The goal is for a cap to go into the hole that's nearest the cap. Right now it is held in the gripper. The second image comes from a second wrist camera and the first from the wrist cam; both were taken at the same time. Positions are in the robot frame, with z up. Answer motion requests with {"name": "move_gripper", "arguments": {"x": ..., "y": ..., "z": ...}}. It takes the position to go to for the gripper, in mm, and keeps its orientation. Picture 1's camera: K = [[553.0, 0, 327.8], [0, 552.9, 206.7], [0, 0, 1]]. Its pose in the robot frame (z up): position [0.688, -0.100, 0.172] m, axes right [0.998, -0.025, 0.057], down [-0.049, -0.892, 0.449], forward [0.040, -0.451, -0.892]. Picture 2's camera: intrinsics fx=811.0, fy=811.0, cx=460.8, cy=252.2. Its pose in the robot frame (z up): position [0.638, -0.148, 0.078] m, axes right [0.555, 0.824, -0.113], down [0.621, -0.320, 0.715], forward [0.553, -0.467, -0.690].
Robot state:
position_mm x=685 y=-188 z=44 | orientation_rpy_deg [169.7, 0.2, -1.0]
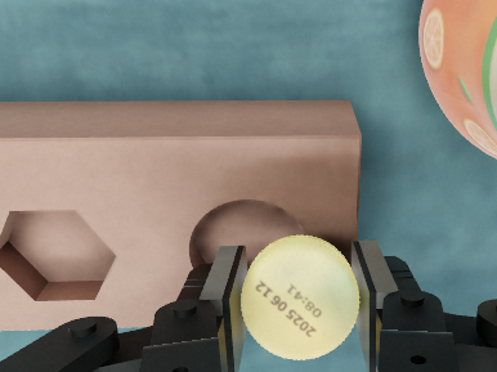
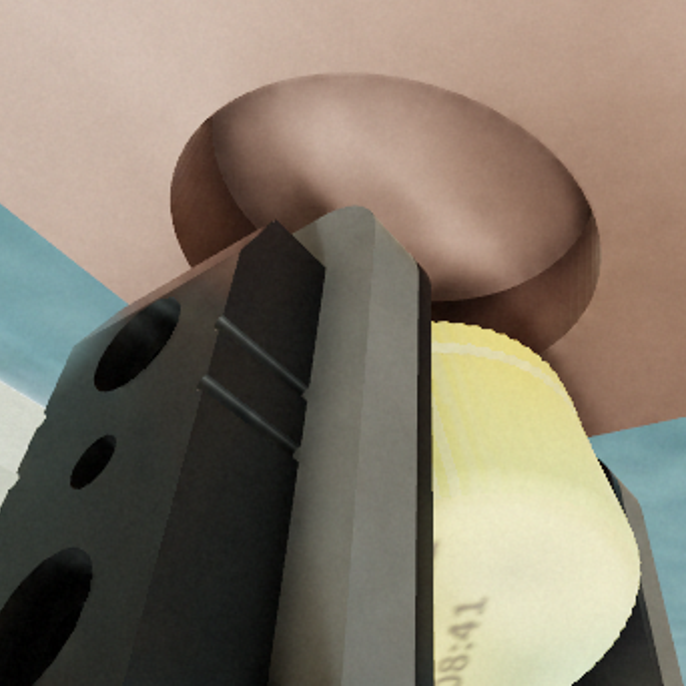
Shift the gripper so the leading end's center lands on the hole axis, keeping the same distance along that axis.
{"name": "move_gripper", "arguments": {"x": 671, "y": -181, "z": 44}}
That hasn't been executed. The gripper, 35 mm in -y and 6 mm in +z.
{"name": "move_gripper", "arguments": {"x": 685, "y": -223, "z": 50}}
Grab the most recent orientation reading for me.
[169.7, 0.2, -1.0]
